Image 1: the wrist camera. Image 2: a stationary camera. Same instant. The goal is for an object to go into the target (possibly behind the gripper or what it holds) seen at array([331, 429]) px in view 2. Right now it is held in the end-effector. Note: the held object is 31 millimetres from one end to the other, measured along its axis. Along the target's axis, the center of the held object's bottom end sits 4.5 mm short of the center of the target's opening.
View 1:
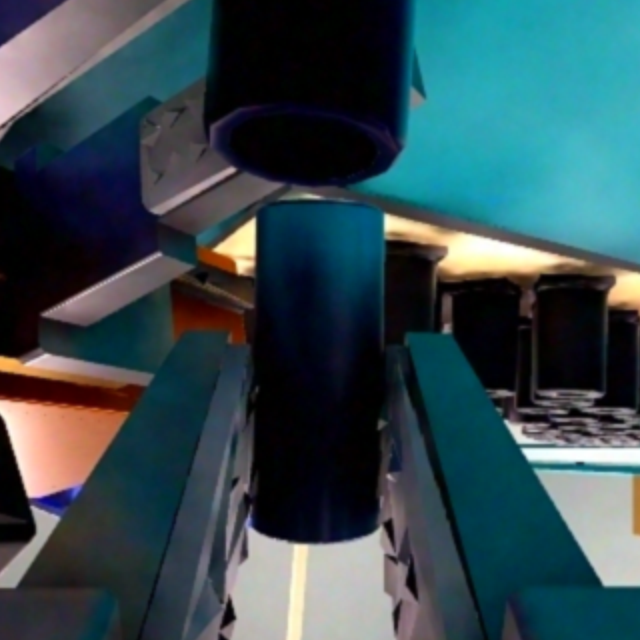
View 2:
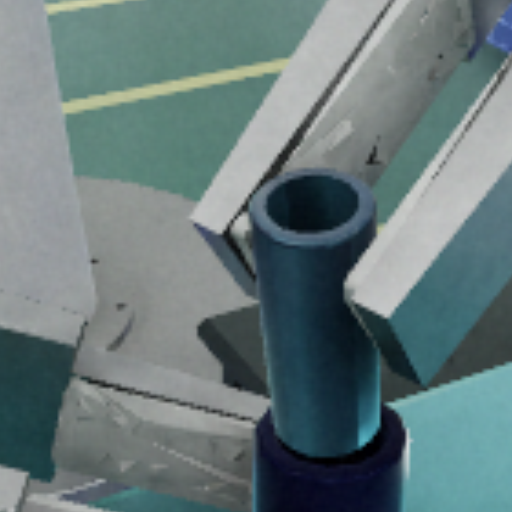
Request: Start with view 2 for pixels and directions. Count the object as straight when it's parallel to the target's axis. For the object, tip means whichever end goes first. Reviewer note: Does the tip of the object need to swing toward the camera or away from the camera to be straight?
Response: The tip needs to swing 10° toward the camera.

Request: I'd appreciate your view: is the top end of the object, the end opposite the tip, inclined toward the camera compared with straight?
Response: Yes

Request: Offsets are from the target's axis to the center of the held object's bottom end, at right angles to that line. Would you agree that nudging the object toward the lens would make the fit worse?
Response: Yes

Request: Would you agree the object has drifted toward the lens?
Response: Yes

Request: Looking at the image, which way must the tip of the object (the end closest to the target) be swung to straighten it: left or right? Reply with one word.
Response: left

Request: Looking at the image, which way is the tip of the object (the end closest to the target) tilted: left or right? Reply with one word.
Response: right
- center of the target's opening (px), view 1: [303, 150]
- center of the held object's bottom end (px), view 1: [320, 209]
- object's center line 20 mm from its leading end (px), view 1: [317, 414]
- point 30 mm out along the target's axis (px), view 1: [276, 474]
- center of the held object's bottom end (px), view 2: [327, 419]
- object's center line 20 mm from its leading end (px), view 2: [318, 289]
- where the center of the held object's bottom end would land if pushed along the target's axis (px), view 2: [326, 448]
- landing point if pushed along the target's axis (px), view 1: [323, 166]

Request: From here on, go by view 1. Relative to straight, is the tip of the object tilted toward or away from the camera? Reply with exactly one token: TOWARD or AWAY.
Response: TOWARD

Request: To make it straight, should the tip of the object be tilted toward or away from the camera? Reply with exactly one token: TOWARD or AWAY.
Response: AWAY
